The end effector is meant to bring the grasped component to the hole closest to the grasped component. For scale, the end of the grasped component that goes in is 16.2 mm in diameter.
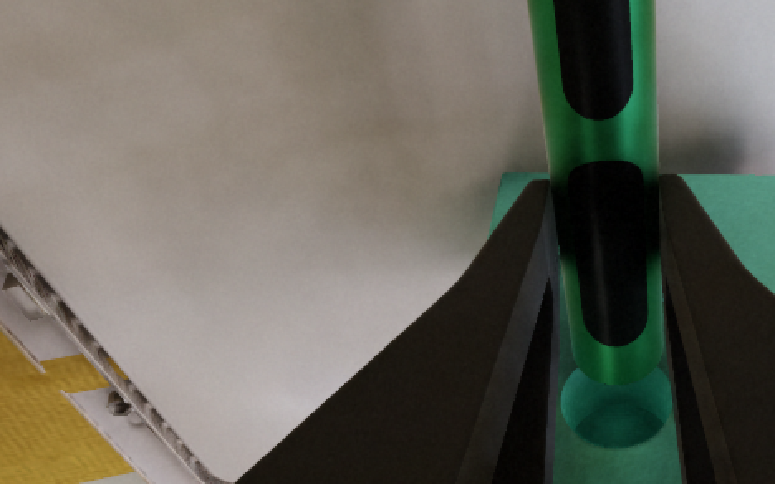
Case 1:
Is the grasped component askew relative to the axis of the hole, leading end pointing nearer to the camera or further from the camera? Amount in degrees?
0°
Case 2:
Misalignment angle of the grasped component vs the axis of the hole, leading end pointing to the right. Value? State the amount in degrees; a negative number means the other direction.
0
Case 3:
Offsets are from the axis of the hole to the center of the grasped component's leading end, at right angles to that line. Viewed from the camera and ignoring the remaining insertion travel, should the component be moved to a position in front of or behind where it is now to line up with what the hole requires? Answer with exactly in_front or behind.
in_front
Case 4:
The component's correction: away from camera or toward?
Toward the camera.
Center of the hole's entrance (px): (616, 398)
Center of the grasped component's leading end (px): (618, 350)
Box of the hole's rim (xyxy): [560, 353, 673, 448]
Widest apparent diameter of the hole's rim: 112 px
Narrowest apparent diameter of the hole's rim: 95 px
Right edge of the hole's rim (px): (673, 394)
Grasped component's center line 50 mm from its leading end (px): (601, 126)
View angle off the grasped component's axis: 38°
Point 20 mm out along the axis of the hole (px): (611, 324)
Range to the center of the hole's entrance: 15.9 cm
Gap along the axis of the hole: 0.0024 m
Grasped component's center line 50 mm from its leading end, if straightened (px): (602, 127)
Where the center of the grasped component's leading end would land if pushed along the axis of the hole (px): (618, 358)
